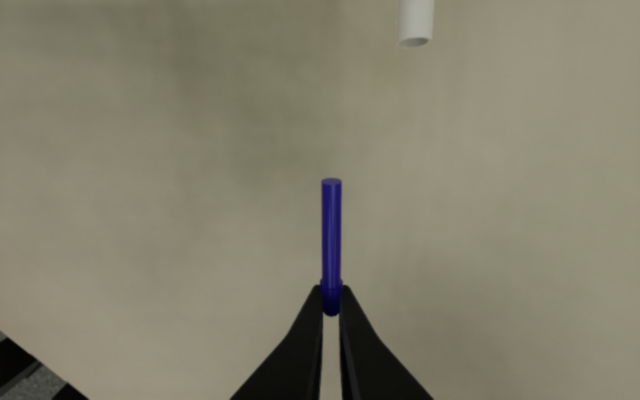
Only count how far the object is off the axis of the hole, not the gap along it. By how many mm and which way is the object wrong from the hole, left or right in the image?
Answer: 20.6 mm left

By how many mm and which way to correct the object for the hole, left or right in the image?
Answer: 20.6 mm right

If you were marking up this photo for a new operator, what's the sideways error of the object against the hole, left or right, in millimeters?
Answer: Left, 20.6 mm

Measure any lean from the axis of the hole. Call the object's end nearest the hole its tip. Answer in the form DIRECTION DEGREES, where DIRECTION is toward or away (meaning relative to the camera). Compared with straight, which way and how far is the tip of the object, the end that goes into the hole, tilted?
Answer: toward 11

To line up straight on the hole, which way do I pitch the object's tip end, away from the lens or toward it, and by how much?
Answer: Away from the lens, 11°

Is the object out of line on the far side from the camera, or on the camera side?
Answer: On the far side from the camera, 4.5 mm.

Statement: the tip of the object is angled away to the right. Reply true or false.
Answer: true

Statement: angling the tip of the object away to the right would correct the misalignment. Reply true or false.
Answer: false

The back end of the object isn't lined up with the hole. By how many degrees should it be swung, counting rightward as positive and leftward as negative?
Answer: +2°
